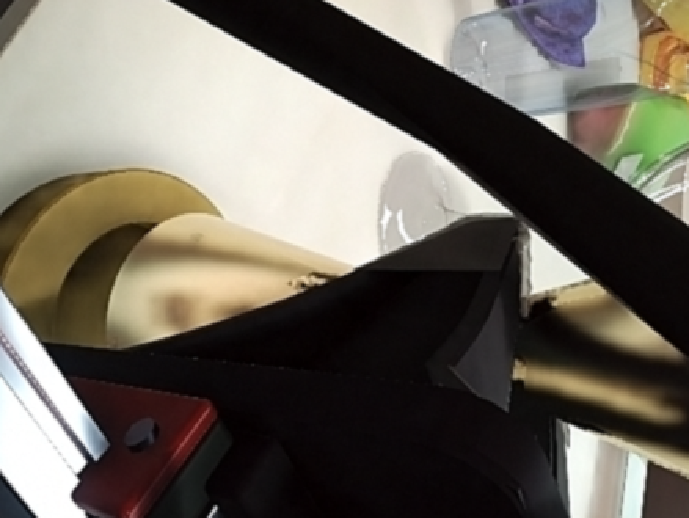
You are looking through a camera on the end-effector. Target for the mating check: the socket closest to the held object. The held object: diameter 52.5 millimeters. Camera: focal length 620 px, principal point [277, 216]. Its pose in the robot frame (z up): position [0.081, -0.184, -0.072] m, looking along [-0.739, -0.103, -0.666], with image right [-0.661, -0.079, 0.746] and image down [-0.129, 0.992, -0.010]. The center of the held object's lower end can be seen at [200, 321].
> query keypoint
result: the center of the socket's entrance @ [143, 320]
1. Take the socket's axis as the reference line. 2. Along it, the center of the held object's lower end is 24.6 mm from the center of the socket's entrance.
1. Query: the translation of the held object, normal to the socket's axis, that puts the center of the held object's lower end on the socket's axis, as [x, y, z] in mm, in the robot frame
[-1.5, 2.2, 0.0]

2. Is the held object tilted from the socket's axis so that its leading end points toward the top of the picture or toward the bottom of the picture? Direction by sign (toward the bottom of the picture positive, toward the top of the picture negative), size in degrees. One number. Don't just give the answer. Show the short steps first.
Leading end at [200, 321]
50 mm back along its center line: [374, 336]
If it were straight, that would be at [376, 348]
The difference has a component of 12.0 px toward the top of the picture
At about 5.38 px/mm, that's 12.0 / 5.38 = 2.2 mm
Its tail end leans asin(2.2 / 50) = 3° that way, so its leading end points toward the bottom of the picture
Answer: +3

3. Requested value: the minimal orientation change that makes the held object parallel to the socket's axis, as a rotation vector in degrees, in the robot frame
[-3, -1, 0]

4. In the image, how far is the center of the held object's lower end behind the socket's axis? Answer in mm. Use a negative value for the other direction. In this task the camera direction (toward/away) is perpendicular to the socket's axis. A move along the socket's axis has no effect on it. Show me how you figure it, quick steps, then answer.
Leading end at [200, 321], socket at [143, 320]
Gap along the axis ≈ 24.6 mm
Pushed straight in, it lands at [140, 312]
Its miss has a component of 5.3 px toward the viewer
Scale that way ≈ 3.02 px/mm
Offset = 5.3 / 3.02 = 1.8 mm
Answer: -1.8

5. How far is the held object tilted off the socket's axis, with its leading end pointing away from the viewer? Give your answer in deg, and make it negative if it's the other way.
+1

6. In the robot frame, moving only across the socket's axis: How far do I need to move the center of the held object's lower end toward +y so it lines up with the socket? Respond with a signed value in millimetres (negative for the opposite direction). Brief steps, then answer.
Move toward the bottom of the picture ≈ 2.0 mm, along [0.12, 0.99, 0.00]
Move away from the viewer ≈ 1.7 mm, along [-0.99, 0.12, 0.00]
y: 2.0 × 0.99 + 1.7 × 0.12 = 2.2 mm
Answer: +2.2

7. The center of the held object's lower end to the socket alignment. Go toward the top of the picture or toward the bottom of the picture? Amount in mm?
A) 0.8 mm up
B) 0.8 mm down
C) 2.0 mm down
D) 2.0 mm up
C
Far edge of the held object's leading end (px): [273, 333]
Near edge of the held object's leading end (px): [107, 305]
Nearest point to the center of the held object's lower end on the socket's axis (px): [204, 330]
